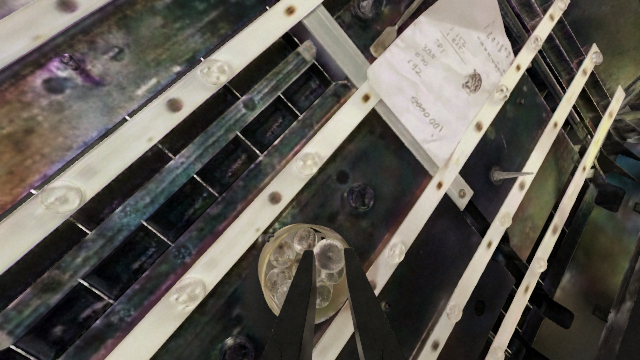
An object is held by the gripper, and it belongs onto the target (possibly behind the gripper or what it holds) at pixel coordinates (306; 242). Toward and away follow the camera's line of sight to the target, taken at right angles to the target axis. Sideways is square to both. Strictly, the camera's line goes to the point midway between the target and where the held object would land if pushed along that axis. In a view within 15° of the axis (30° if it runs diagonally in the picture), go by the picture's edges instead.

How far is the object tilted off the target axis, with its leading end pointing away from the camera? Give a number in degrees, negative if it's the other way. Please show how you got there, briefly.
Leading end at [329, 255]
10 mm back along its center line: [329, 257]
If it were straight, that would be at [338, 260]
The difference has a component of 8.3 px toward the camera
At about 2.08 px/mm, that's 8.3 / 2.08 = 4.0 mm
Its rear end leans asin(4.0 / 10) = 24° that way, so its leading end points away from the camera
Final answer: 24
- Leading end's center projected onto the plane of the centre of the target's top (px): [307, 242]
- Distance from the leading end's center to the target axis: 0.2 mm
